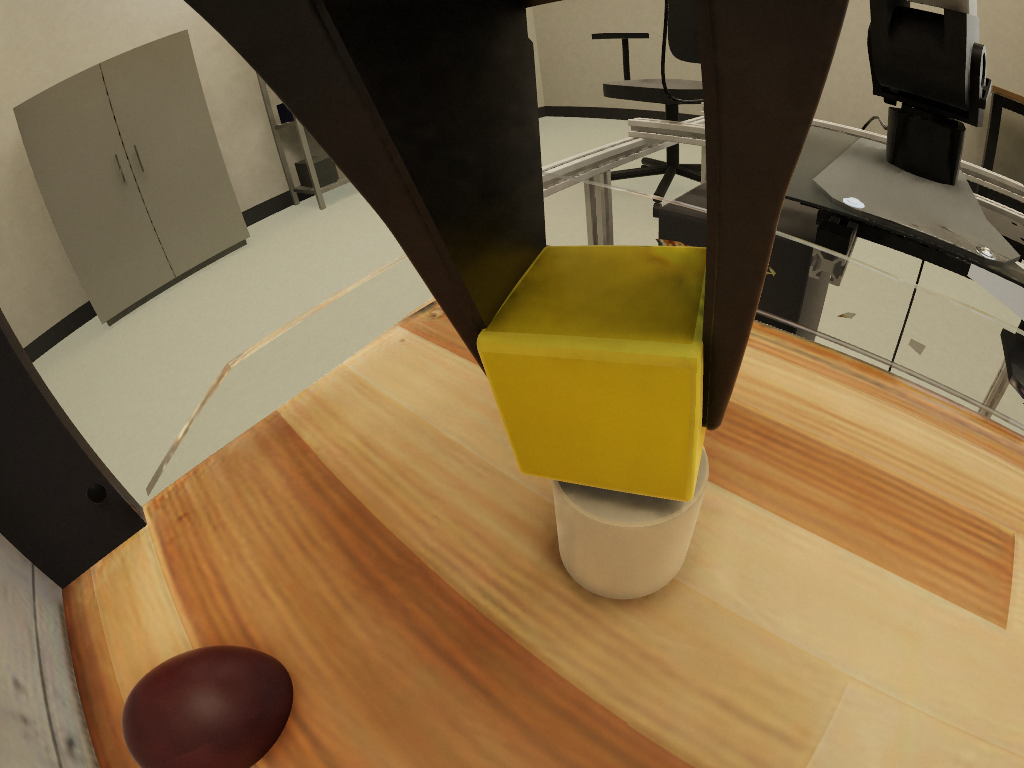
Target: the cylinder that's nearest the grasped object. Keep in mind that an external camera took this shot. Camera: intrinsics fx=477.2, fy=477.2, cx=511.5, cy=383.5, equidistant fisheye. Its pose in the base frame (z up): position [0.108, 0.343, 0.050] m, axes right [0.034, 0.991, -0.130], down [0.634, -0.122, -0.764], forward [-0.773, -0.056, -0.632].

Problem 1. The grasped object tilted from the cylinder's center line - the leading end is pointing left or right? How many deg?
right, 6 degrees

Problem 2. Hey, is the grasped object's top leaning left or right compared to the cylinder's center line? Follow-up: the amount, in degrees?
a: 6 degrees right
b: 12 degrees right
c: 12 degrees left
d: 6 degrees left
d

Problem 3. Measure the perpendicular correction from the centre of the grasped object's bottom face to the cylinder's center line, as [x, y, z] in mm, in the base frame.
[4.0, 0.5, 0.0]

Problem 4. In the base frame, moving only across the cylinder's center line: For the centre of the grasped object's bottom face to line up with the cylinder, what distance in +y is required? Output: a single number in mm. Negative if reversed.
0.5

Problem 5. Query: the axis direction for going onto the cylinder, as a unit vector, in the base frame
[0.00, 0.00, -1.00]

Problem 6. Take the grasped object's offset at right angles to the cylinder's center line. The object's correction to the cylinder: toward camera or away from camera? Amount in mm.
Toward camera, 3.7 mm.

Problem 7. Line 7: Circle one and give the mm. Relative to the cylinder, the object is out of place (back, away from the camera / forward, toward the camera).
Back, away from the camera, 3.7 mm

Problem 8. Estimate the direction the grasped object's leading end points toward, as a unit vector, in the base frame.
[0.00, 0.11, -0.99]

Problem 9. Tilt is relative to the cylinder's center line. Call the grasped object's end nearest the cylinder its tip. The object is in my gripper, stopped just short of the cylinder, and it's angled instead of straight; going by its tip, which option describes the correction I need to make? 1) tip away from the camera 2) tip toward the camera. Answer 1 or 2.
2

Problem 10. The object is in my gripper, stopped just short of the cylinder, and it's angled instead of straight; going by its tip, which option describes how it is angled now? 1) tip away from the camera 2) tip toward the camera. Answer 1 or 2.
1

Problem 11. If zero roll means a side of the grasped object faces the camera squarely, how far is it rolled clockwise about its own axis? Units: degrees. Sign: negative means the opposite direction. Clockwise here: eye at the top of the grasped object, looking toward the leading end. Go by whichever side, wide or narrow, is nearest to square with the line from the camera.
18

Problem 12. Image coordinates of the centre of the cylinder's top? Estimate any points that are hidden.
x=630, y=457

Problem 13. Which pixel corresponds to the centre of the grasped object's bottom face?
x=624, y=426

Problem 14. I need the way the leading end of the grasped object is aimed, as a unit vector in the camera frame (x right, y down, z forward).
[0.23, 0.74, 0.63]

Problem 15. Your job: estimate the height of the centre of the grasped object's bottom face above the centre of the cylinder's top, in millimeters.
4.0 mm

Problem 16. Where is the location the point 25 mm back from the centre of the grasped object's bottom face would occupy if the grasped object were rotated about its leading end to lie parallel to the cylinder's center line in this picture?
x=627, y=304

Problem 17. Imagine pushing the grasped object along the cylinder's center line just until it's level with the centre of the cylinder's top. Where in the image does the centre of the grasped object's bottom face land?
x=623, y=442
